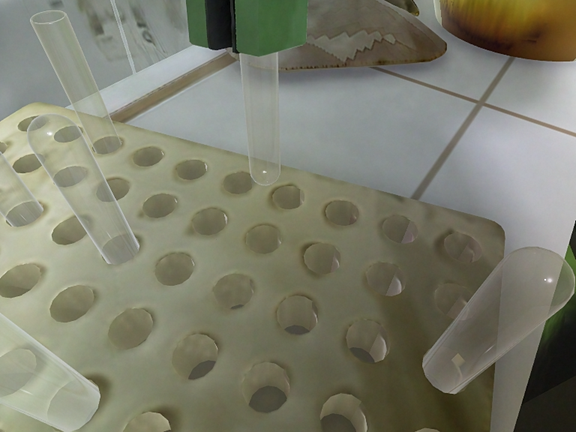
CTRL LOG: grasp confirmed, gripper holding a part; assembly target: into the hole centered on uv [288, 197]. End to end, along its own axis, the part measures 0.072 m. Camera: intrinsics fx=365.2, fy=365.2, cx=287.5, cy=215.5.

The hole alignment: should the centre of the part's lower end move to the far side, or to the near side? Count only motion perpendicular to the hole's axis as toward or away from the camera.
Near side
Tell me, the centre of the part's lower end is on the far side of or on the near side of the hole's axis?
Far side
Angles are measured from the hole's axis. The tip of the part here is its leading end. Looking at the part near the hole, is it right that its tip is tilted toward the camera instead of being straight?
Yes
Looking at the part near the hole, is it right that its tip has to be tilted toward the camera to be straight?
No
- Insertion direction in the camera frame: [-0.01, 0.65, 0.76]
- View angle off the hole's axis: 44°
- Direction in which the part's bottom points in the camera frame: [0.01, 0.75, 0.66]
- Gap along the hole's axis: 3 mm
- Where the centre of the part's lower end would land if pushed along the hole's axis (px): (266, 188)
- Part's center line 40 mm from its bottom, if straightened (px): (260, 84)
